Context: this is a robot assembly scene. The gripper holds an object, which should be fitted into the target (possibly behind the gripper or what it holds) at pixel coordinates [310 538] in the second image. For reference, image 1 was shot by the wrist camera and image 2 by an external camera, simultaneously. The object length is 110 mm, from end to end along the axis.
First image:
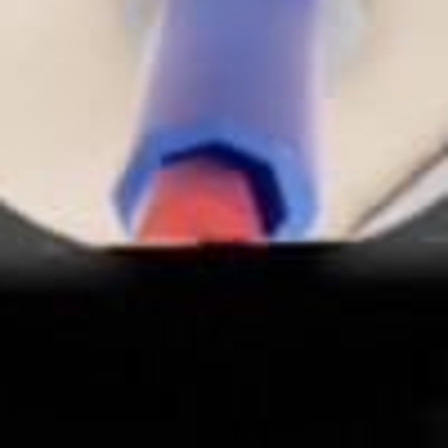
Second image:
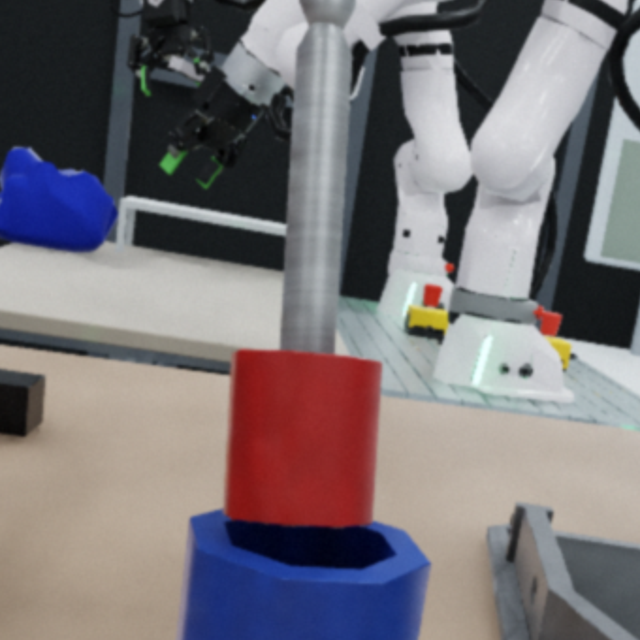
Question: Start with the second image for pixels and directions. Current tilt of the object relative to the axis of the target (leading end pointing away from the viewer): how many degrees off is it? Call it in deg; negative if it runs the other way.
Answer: -12
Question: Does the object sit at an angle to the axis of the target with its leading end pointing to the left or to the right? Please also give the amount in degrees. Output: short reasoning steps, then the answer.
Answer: Leading end at (297, 519)
50 mm back along its center line: (320, 126)
If it were straight, that would be at (352, 116)
The difference has a component of 32.8 px to the left
At about 8.34 px/mm, that's 32.8 / 8.34 = 3.9 mm
Its tail end leans asin(3.9 / 50) = 4° that way, so its leading end points to the right
Answer: Right, 4°
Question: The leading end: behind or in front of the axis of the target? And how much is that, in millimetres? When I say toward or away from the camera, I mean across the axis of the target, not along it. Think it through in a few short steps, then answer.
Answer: The second image: leading end at (297, 519), target at (310, 538)
The first image: leading end at (196, 215), target at (214, 207)
Let g be the gap along the axis, d the offset away from the second image's camera, and s the offset to the right in the second image
s ≈ -2.0 mm
In the second image it looks 2.2 mm out along the axis: 0.95 g + 0.31 d = 2.2
In the first image it looks 1.7 mm out along the axis: 0.48 g - 0.74 d + 0.46 s = 1.7
Solving: g = 2.9 mm, d = -1.7 mm
Answer: In front, 1.7 mm
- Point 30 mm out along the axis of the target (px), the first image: (199, 309)
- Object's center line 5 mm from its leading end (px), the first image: (196, 224)
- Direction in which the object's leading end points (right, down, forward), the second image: [-0.07, 1.00, 0.06]
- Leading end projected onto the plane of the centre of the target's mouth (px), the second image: (294, 540)
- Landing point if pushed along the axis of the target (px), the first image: (197, 206)
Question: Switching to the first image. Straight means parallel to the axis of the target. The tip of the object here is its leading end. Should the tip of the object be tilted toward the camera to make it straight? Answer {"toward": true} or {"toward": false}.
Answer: {"toward": true}
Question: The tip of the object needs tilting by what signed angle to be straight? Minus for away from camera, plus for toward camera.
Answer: +13°
